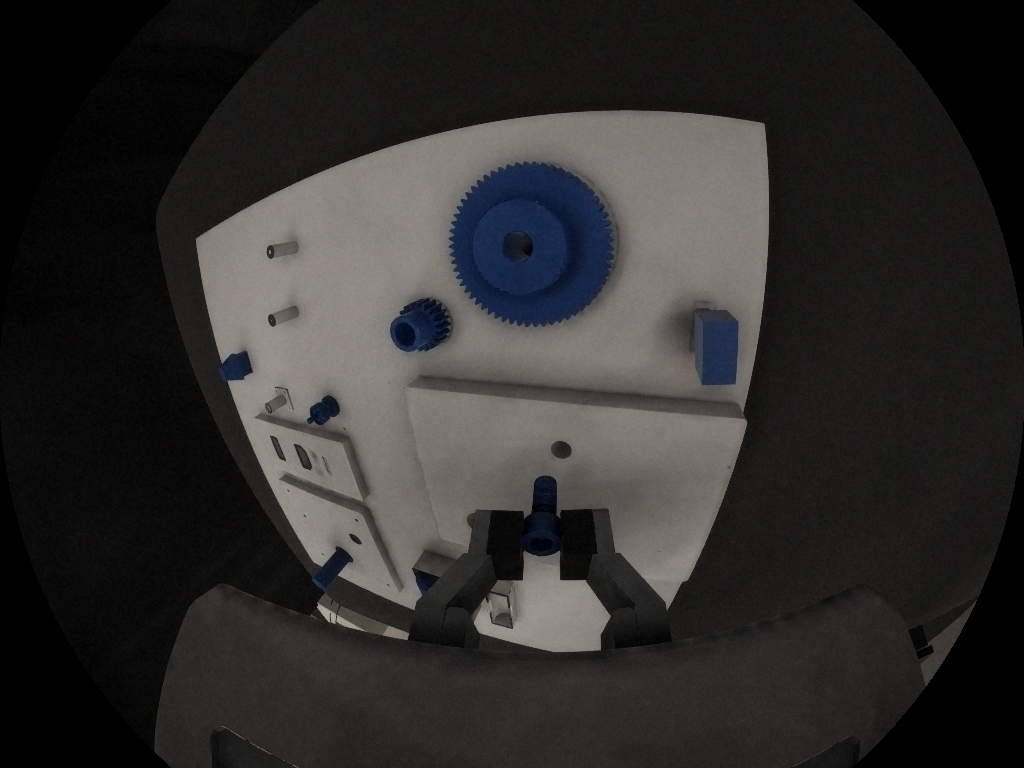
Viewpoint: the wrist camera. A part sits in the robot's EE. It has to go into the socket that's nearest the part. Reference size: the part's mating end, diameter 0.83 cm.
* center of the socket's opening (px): (561,450)
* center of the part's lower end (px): (545,482)
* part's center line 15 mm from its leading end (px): (543,512)
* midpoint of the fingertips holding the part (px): (542,517)
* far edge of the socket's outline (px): (558,457)
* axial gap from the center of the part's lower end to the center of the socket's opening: 2.6 cm
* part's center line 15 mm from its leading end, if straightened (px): (534,511)
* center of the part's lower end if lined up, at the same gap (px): (546,489)
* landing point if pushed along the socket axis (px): (560,444)
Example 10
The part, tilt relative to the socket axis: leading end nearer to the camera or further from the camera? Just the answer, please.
further
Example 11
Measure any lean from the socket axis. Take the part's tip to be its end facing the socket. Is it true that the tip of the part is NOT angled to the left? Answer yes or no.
no
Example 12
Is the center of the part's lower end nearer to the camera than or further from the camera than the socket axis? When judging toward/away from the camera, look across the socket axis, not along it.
nearer
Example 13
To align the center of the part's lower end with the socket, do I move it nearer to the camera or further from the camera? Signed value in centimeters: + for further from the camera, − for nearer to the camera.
0.3
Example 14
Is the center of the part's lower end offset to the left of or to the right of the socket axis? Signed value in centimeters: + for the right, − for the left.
-0.1
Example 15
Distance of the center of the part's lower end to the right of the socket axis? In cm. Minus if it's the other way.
-0.1
